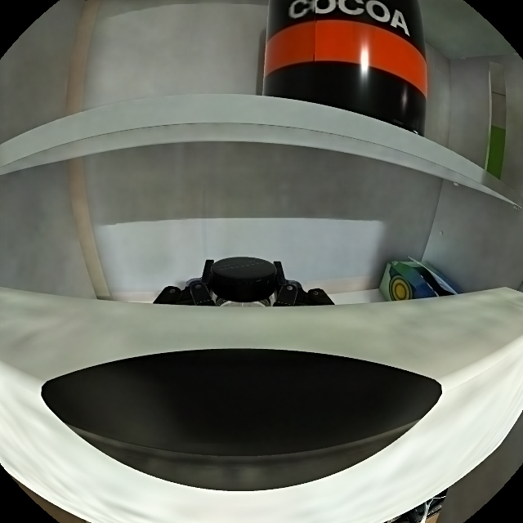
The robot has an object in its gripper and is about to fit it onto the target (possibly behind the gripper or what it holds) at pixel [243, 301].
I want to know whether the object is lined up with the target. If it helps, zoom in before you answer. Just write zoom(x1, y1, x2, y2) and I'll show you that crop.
zoom(180, 250, 280, 350)
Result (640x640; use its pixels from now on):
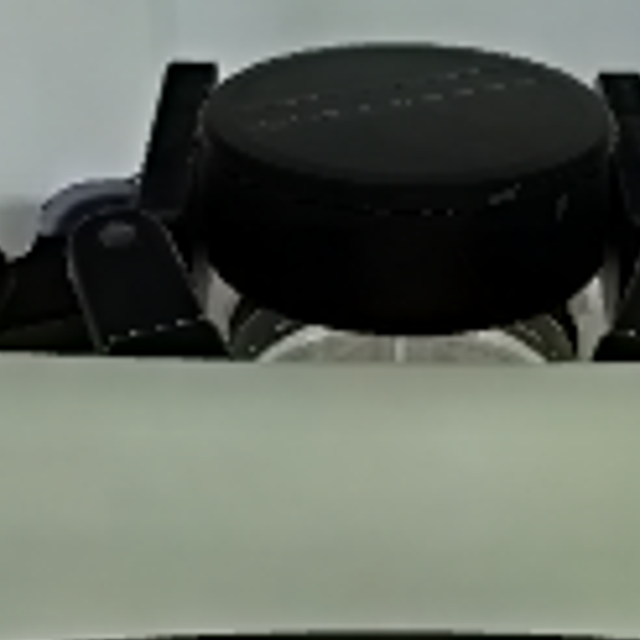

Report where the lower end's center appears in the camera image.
x=404, y=239

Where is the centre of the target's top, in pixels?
x=402, y=332

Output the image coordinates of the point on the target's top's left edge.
x=214, y=328

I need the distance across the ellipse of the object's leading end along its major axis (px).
404 px

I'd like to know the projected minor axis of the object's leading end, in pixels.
176 px

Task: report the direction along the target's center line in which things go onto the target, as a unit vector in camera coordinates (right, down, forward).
[-0.05, 0.89, 0.46]

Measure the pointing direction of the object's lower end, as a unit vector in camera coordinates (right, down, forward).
[-0.05, 0.95, 0.32]

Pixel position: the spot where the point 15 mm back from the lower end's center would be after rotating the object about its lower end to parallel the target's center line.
x=406, y=143

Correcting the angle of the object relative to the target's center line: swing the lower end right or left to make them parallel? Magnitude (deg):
0 degrees

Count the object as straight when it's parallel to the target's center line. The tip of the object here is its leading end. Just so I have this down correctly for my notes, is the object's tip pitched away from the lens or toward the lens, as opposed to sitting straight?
Toward

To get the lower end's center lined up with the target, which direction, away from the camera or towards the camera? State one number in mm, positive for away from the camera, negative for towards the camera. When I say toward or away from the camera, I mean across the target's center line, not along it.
-13.8

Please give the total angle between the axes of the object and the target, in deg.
9 degrees
